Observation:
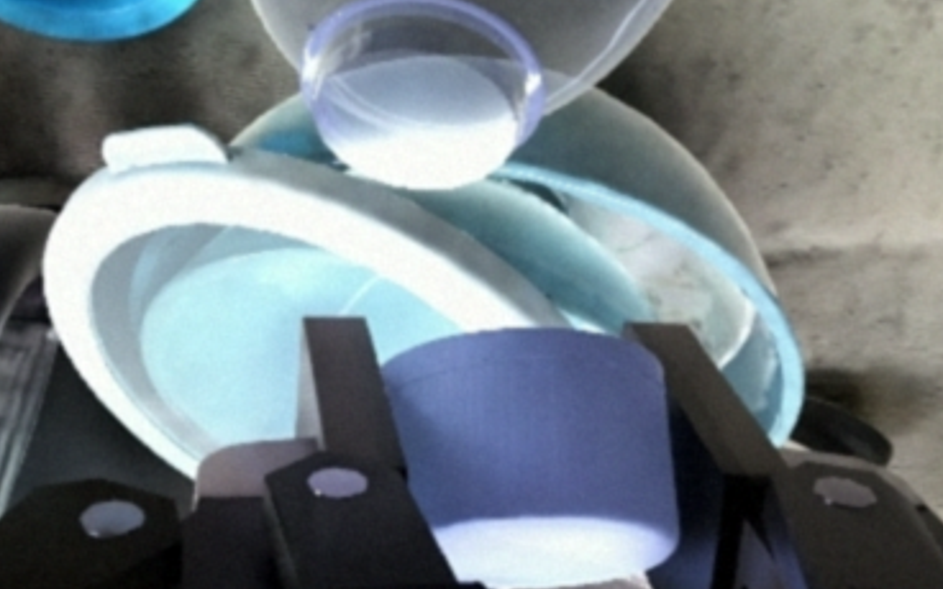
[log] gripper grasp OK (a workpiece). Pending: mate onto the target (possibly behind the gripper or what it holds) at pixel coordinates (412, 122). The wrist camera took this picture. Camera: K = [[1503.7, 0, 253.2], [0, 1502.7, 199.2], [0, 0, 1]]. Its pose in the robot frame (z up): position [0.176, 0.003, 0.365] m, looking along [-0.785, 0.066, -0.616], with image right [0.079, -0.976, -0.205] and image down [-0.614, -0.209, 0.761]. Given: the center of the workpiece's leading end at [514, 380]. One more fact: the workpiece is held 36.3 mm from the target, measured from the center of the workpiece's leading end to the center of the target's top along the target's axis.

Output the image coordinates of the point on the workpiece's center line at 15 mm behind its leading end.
[525, 522]

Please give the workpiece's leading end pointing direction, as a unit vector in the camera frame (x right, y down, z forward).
[0.01, -0.89, 0.46]

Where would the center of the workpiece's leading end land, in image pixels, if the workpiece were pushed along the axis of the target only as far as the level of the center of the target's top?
[544, 127]

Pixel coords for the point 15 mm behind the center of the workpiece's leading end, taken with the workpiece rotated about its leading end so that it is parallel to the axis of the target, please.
[499, 508]

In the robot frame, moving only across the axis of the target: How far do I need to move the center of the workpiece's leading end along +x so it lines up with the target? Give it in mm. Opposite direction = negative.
-4

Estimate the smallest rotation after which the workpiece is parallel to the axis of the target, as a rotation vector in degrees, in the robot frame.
[-12, 11, 0]

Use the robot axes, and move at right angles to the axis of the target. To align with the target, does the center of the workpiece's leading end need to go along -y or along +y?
+y

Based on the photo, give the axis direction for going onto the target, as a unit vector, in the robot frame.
[0.00, 0.00, -1.00]

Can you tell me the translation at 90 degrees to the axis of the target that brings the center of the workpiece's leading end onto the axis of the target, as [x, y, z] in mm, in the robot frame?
[-4.0, 15.3, 0.0]

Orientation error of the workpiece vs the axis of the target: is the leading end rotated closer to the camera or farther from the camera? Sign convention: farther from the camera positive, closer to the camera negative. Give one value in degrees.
-12

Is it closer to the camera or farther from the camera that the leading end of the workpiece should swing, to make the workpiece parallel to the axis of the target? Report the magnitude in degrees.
Farther, 12°

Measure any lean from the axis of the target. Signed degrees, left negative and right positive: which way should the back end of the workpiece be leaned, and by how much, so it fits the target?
-11°

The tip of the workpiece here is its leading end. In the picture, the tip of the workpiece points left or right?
left

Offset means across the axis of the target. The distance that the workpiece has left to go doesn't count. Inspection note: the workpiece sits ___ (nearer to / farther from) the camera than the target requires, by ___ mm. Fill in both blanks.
Nearer to, 3 mm
